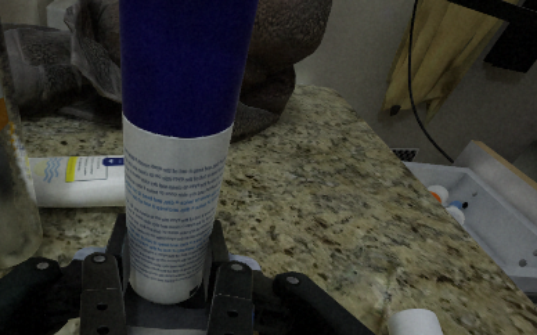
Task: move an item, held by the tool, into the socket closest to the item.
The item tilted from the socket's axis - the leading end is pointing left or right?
right
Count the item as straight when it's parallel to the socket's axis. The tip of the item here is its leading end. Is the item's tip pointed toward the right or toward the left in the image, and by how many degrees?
Toward the right, 3.1°
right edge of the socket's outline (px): (227, 286)
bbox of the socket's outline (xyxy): [152, 252, 227, 309]
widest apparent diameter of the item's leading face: 69 px
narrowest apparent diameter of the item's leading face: 51 px
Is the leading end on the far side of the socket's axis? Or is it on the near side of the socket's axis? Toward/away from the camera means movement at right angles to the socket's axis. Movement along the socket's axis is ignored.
near side
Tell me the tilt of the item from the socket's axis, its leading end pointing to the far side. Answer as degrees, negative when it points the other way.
0.6
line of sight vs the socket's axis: 43.4 degrees
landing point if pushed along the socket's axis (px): (164, 279)
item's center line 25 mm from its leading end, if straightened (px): (170, 242)
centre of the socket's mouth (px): (190, 278)
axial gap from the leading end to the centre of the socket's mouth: 0.9 mm
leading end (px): (164, 278)
